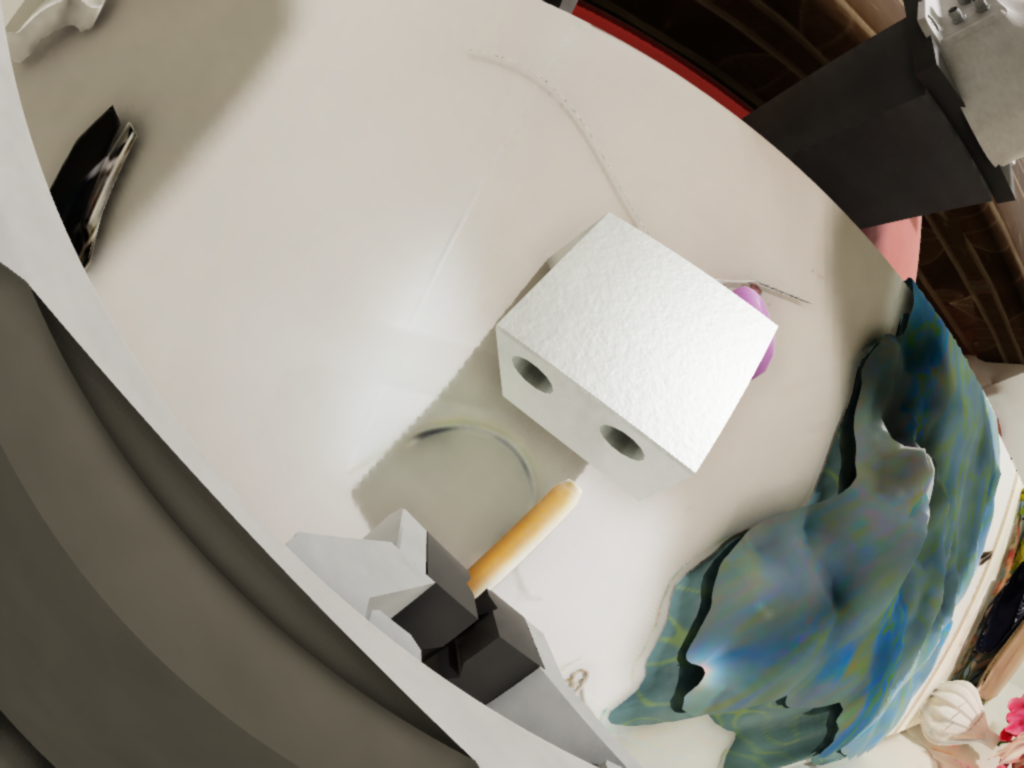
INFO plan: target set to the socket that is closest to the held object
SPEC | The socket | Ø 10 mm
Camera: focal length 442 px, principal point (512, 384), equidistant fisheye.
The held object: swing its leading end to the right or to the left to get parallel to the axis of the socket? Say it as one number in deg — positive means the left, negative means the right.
5
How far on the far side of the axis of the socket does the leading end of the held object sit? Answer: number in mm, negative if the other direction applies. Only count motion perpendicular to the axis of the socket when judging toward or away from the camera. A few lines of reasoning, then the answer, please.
Leading end at (575, 485), socket at (621, 443)
Gap along the axis ≈ 11.7 mm
Pushed straight in, it lands at (615, 433)
Its miss has a component of 3.9 px nearer to the camera
Scale that way ≈ 1.88 px/mm
Offset = 3.9 / 1.88 = 2.1 mm
Answer: -2.1
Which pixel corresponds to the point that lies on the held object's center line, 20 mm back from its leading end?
(489, 570)
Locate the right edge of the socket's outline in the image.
(643, 459)
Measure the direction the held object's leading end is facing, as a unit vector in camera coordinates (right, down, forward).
[0.71, -0.66, 0.26]
